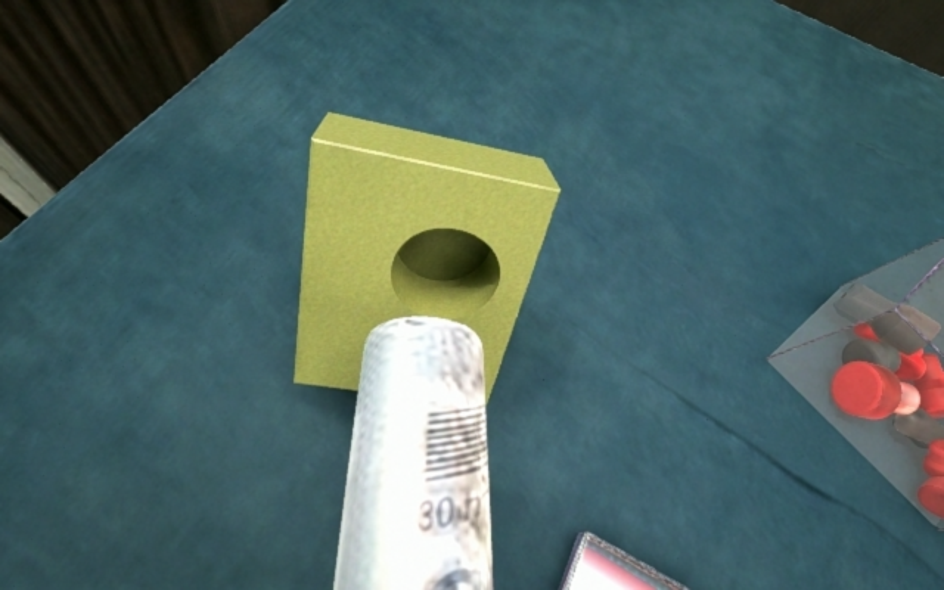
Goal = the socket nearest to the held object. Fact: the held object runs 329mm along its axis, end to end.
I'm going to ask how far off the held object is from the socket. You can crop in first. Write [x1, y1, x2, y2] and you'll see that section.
[150, 110, 600, 560]
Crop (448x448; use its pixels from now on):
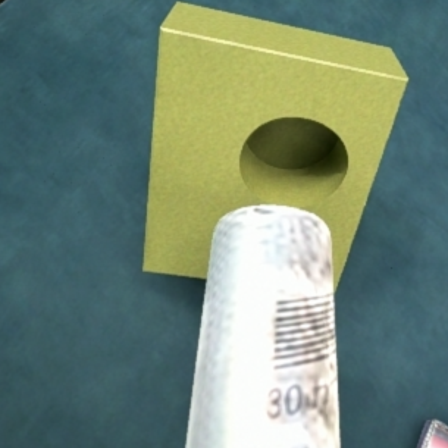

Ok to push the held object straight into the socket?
Not yet. Tilt the held object's back end 3 degrees right and 25 degrees to the near side, pivoting on its leading end. Move the held object 7.4 mm right and 5.7 mm to the near side. Then push it straight in.

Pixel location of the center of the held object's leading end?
(272, 230)

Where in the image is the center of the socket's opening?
(294, 164)

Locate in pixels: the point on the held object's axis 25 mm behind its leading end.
(269, 310)

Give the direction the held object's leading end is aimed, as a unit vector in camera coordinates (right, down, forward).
[-0.01, -0.85, 0.53]

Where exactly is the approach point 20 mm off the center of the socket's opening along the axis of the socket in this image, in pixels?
(296, 197)

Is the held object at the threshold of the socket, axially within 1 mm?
No

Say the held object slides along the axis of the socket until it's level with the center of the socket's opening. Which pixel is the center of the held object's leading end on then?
(273, 179)

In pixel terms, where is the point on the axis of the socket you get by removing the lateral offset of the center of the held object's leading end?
(296, 214)

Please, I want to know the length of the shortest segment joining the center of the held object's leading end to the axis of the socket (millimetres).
9.3
